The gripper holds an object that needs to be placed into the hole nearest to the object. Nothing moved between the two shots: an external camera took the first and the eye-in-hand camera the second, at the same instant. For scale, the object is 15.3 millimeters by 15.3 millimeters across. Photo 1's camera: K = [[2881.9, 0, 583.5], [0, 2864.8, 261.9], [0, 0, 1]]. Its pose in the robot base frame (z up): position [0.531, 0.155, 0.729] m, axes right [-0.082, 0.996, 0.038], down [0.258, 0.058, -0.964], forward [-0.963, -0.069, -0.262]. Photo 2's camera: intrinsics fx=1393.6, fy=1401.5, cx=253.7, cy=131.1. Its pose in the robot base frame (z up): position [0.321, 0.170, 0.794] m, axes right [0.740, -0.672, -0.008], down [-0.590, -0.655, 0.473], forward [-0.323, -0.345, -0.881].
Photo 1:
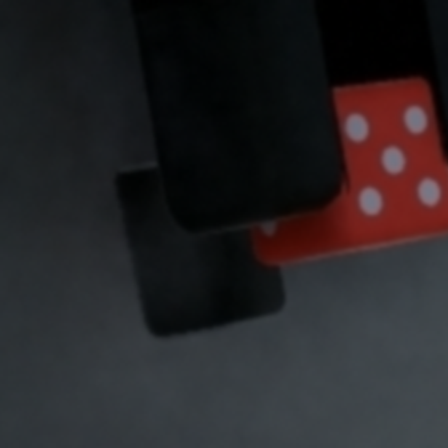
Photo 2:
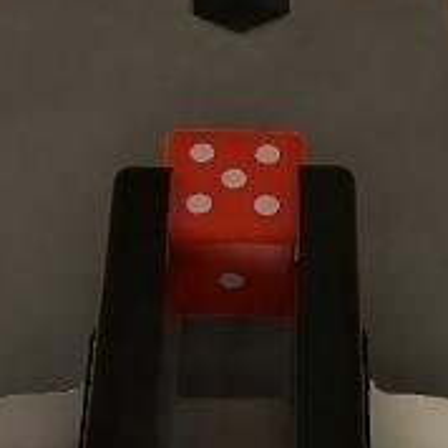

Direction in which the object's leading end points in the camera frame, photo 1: [-0.64, 0.12, 0.76]
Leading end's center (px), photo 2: (233, 266)
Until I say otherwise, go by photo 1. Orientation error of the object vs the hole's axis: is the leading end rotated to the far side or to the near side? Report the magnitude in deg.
Far side, 2°
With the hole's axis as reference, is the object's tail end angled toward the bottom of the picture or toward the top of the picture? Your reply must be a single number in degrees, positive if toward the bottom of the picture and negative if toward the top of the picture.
1
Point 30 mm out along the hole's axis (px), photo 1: (379, 196)
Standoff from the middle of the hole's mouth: 19 mm
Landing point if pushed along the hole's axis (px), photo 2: (237, 356)
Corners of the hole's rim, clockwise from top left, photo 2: (167, 275), (305, 274), (308, 396), (160, 397)
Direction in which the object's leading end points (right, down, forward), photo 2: [-0.01, 0.67, 0.74]
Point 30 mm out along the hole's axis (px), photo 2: (228, 180)
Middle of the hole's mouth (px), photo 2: (235, 333)
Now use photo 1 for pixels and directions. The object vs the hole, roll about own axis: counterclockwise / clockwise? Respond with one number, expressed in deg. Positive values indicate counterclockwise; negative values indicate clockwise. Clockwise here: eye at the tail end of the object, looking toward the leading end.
-1
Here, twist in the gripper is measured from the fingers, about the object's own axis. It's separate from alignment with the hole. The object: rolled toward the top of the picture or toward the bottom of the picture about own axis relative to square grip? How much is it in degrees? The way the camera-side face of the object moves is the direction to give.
0°
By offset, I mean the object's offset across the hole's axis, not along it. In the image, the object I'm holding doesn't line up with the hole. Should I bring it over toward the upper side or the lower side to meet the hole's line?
lower
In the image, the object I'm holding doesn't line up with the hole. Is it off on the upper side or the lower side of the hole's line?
upper
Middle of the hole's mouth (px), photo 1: (202, 241)
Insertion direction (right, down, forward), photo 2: [0.01, 0.66, 0.75]
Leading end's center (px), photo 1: (301, 182)
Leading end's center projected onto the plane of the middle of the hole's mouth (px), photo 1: (193, 210)
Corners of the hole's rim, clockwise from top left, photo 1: (112, 167), (253, 145), (289, 311), (148, 340)
